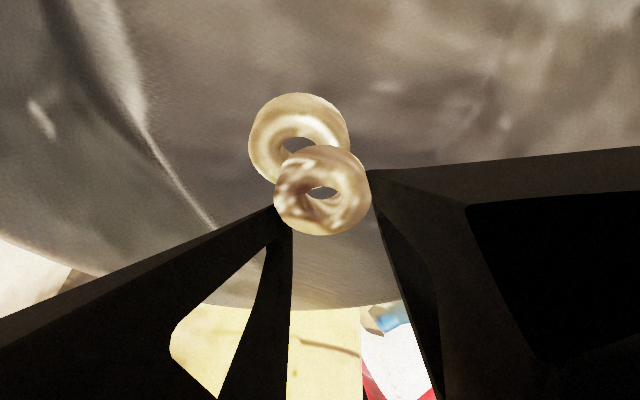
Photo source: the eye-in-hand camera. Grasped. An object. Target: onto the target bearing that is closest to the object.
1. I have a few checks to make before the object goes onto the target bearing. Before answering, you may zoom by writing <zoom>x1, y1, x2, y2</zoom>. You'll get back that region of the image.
<zoom>230, 40, 450, 260</zoom>
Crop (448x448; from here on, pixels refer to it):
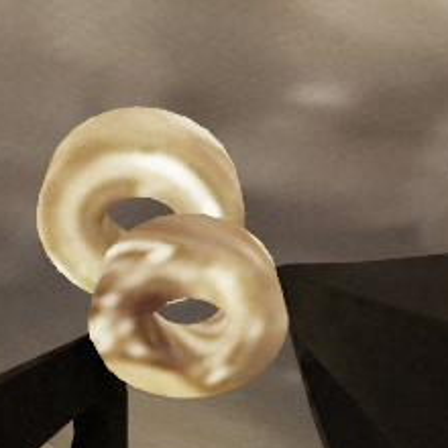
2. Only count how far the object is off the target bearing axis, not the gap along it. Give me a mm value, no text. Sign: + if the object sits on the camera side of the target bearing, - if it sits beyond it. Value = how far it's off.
-5.4
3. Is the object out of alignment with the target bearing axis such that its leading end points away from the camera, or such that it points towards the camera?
away
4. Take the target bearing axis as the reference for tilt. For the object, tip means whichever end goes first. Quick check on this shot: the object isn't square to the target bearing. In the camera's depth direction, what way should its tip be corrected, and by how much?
Toward the camera, 7°
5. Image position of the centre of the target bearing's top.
(142, 233)
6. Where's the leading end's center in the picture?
(187, 296)
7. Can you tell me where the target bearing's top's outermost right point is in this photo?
(245, 234)
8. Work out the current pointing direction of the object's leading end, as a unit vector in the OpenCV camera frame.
[-0.02, -0.64, 0.77]
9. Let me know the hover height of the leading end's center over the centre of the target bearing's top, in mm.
12.0 mm
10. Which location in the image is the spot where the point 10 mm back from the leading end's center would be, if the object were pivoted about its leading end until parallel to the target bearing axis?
(188, 336)
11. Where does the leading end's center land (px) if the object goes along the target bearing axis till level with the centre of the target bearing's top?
(185, 255)
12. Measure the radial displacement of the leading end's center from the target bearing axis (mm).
10.2 mm
